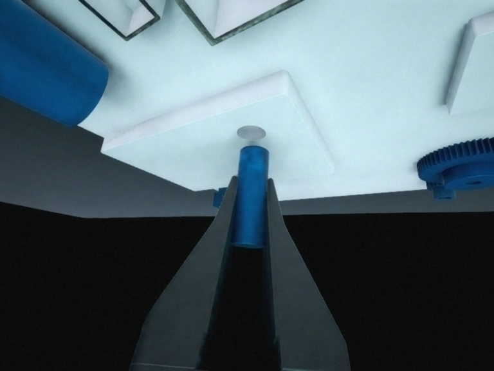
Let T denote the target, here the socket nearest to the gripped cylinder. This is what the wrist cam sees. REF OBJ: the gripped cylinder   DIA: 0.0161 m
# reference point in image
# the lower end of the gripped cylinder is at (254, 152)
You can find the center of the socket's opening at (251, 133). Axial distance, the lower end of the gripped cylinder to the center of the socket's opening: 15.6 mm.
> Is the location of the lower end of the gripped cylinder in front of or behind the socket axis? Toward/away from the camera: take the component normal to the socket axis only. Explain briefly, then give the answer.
Leading end at (254, 152), socket at (251, 133)
Gap along the axis ≈ 15.6 mm
Pushed straight in, it lands at (256, 127)
Its miss has a component of 6.7 px toward the viewer
Scale that way ≈ 0.92 px/mm
Offset = 6.7 / 0.92 = 7.3 mm
Answer: in front
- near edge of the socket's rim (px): (251, 125)
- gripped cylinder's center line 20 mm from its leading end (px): (252, 186)
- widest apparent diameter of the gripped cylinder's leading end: 30 px
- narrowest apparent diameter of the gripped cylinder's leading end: 14 px
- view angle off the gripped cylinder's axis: 61°
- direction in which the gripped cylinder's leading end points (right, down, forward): [0.08, -0.93, 0.35]
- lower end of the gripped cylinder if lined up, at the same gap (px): (249, 157)
